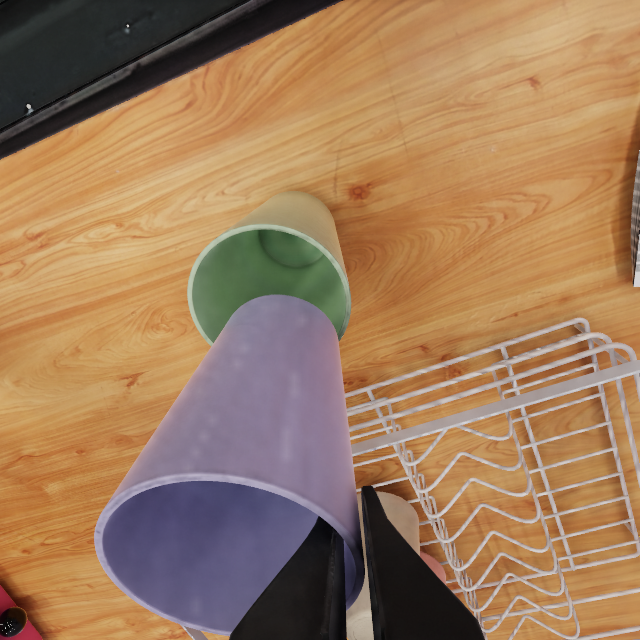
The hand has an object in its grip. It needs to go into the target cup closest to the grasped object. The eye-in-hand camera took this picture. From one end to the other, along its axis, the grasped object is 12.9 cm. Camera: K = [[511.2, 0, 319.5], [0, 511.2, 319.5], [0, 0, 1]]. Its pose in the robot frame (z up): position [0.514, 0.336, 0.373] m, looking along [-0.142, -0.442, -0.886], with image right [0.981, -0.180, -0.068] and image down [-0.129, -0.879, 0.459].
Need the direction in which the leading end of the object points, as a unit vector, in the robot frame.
[0.02, 0.08, -1.00]

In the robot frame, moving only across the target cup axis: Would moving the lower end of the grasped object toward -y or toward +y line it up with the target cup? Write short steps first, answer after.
Move to the right ≈ -12.9 mm, along [0.88, -0.47, 0.00]
Move further from the camera ≈ -15.5 mm, along [-0.47, -0.88, 0.00]
y: -12.9 × -0.47 + -15.5 × -0.88 = 19.7 mm
Answer: +y

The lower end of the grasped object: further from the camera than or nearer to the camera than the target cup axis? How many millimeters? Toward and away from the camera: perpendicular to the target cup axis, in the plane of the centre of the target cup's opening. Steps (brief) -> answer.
Leading end at (282, 342), target cup at (268, 303)
Gap along the axis ≈ 7.9 mm
Pushed straight in, it lands at (283, 335)
Its miss has a component of 25.2 px further from the camera
Scale that way ≈ 1.62 px/mm
Offset = 25.2 / 1.62 = 15.6 mm
Answer: Further, 15.6 mm

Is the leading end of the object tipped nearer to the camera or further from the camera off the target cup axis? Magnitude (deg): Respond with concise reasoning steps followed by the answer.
If it were straight, the object would be seen about 31° from end-on
It's seen about 36° from end-on
Its rear end leans 36 - 31 = 5° further from the camera, so its leading end points nearer to the camera
Answer: Nearer, 5 degrees

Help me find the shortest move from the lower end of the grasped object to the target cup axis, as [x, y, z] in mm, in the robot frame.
[-4.1, 19.8, 0.0]

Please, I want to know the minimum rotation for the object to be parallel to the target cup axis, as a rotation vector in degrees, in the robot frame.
[-5, 1, 0]

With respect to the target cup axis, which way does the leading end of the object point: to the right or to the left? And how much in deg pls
Left, 1 degree

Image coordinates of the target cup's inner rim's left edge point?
(193, 280)

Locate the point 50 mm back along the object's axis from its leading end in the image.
(267, 404)

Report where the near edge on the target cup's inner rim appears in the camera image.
(289, 233)

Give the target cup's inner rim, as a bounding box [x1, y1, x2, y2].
[192, 229, 345, 368]

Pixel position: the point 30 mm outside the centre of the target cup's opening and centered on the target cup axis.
(258, 330)

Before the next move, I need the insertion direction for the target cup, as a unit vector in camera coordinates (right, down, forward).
[0.07, -0.46, 0.89]

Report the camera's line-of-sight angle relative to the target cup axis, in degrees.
27 degrees

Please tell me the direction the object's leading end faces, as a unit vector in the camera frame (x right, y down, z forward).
[0.07, -0.53, 0.84]

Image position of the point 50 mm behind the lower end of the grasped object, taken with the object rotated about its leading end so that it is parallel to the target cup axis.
(267, 397)
